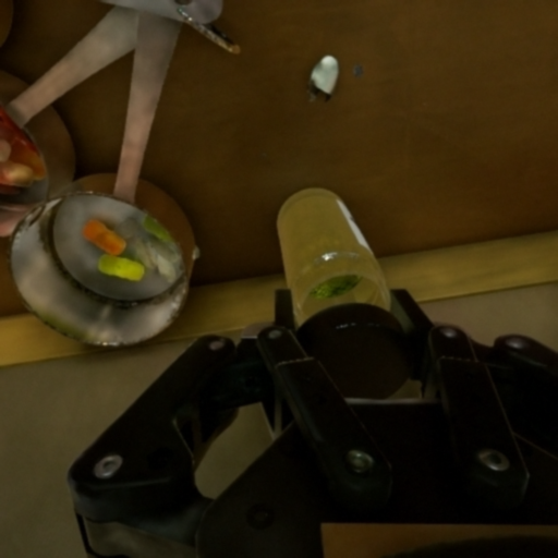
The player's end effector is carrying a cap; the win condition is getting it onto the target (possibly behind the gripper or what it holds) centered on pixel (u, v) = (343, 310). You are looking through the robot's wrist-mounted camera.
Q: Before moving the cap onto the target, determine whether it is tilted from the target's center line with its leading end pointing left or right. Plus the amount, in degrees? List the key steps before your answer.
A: Leading end at (347, 347)
10 mm back along its center line: (352, 367)
If it were straight, that would be at (353, 366)
The difference has a component of 0.9 px left
At about 2.77 px/mm, that's 0.9 / 2.77 = 0.3 mm
Its rear end leans asin(0.3 / 10) = 2° that way, so its leading end points right
=> 2° right
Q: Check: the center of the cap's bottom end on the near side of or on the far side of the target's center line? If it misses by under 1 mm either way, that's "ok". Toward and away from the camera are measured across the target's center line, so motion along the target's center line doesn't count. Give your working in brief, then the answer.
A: Leading end at (347, 347), target at (343, 310)
Gap along the axis ≈ 13.5 mm
Pushed straight on, it lands at (339, 325)
Its miss has a component of 12.9 px to the far side
Scale that way ≈ 1.86 px/mm
Offset = 12.9 / 1.86 = 6.9 mm
=> far side
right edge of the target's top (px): (390, 295)
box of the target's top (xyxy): [296, 270, 390, 345]
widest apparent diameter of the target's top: 96 px
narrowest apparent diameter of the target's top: 73 px
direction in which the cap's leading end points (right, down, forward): [-0.04, -0.55, 0.83]
